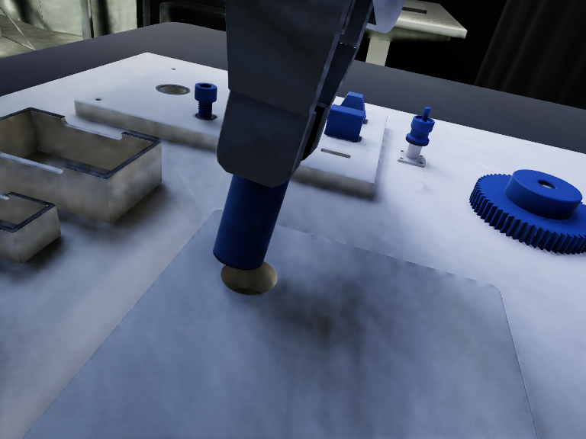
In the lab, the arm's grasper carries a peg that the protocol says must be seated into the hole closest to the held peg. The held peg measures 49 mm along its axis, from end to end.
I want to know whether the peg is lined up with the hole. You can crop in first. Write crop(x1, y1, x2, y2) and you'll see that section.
crop(140, 150, 330, 340)
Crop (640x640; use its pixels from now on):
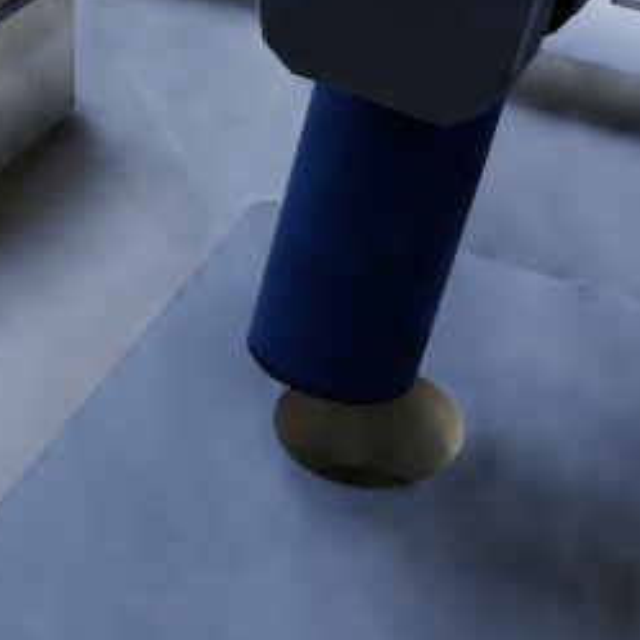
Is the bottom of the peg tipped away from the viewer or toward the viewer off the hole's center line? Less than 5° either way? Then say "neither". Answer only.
Toward
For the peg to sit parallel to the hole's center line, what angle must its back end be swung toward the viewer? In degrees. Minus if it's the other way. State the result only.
10
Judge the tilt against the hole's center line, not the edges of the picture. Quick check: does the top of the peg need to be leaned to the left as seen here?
Yes.
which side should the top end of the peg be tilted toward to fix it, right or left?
left
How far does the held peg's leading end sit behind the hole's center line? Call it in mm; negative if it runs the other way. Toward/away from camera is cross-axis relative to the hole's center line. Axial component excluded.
1.4
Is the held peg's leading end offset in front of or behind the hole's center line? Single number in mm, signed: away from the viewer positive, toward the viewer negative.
1.4
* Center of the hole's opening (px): [369, 421]
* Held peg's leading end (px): [331, 360]
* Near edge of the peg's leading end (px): [326, 405]
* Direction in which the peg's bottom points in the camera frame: [-0.30, 0.88, 0.37]
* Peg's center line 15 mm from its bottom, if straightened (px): [345, 222]
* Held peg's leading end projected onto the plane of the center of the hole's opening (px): [326, 406]
